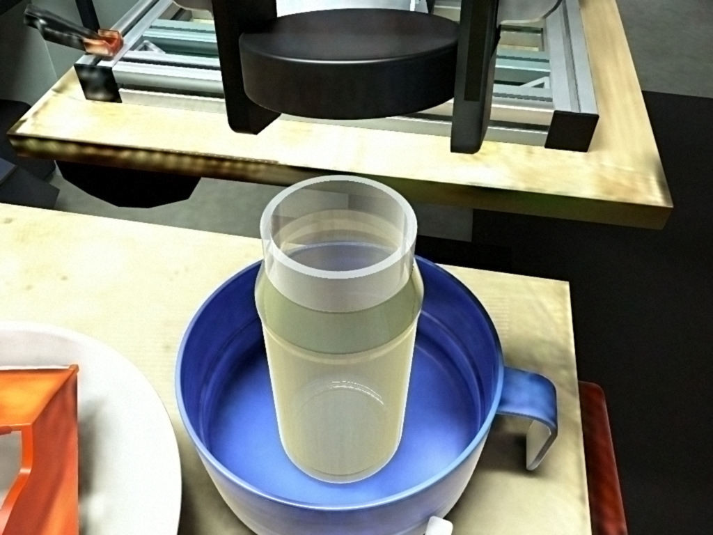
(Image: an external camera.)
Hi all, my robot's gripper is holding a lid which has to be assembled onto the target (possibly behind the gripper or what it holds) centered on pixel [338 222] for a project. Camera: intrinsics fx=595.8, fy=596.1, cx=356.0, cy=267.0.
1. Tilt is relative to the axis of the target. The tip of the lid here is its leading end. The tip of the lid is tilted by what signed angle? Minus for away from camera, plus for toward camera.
+11.2°

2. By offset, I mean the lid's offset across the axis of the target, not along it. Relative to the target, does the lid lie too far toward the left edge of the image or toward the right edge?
It lies too far toward the right edge.

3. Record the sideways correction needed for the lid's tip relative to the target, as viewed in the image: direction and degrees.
Left, 1.9°

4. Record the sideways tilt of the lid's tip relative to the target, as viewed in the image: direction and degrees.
Right, 1.9°

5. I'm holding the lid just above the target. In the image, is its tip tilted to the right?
Yes

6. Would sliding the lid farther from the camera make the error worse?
Yes
